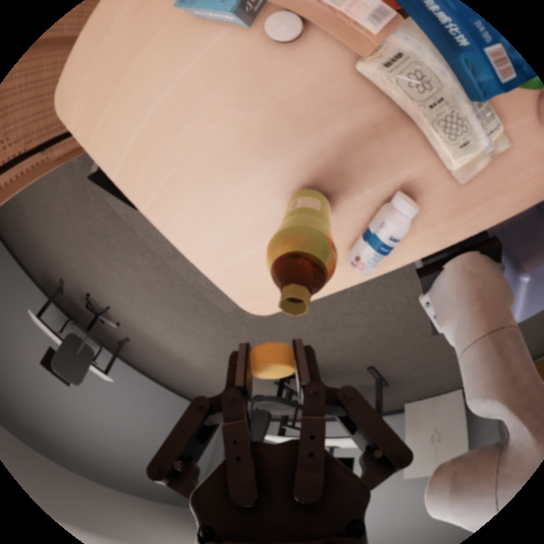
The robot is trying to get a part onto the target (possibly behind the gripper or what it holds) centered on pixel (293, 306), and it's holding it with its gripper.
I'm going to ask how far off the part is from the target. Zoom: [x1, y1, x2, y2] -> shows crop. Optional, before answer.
[240, 250, 350, 360]
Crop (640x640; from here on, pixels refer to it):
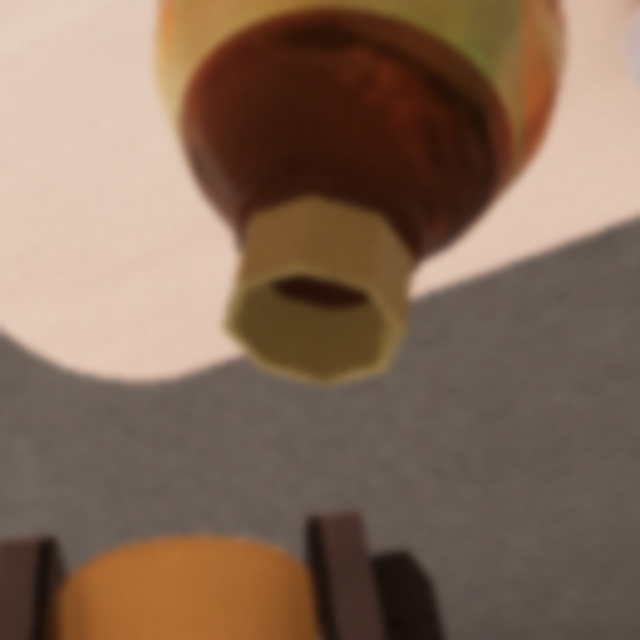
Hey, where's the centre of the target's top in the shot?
(313, 328)
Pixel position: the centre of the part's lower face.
(185, 589)
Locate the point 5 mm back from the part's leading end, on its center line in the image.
(188, 625)
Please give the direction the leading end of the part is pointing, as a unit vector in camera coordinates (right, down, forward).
[-0.06, -0.70, 0.71]
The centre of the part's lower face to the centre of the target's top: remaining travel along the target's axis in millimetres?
40.1 mm
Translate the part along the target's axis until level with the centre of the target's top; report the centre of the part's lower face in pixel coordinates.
(243, 339)
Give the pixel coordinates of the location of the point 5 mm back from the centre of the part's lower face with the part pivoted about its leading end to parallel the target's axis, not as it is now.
(177, 624)
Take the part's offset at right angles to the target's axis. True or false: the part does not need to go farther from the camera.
True
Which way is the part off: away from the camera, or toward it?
away
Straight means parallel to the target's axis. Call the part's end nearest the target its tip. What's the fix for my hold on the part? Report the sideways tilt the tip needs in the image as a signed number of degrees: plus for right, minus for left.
15°
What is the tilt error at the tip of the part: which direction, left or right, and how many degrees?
Left, 15°
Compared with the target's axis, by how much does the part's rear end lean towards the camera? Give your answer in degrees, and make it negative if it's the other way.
-1
